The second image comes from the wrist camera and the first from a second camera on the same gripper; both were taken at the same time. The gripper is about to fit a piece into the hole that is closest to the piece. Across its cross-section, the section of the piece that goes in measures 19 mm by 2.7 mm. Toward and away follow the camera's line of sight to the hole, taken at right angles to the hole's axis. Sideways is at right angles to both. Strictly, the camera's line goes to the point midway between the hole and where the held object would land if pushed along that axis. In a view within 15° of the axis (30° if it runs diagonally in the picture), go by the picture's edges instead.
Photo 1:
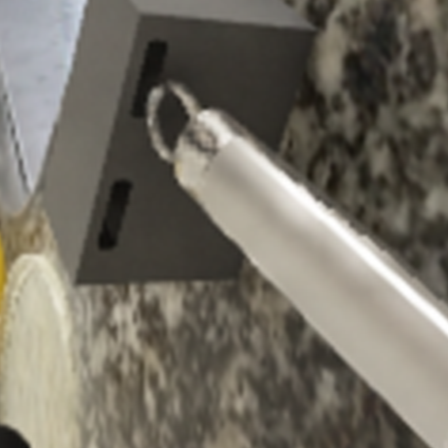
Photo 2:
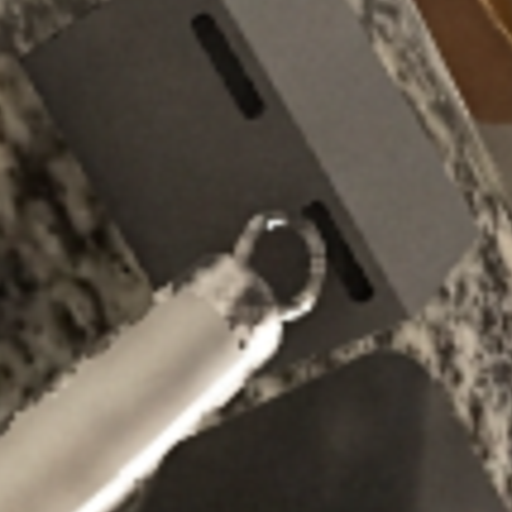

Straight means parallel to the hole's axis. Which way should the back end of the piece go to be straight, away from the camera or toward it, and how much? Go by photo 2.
Toward the camera, 8 degrees.
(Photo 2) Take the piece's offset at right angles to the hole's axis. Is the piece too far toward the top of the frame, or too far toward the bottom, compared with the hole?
Too far toward the top
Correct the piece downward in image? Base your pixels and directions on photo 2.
Yes
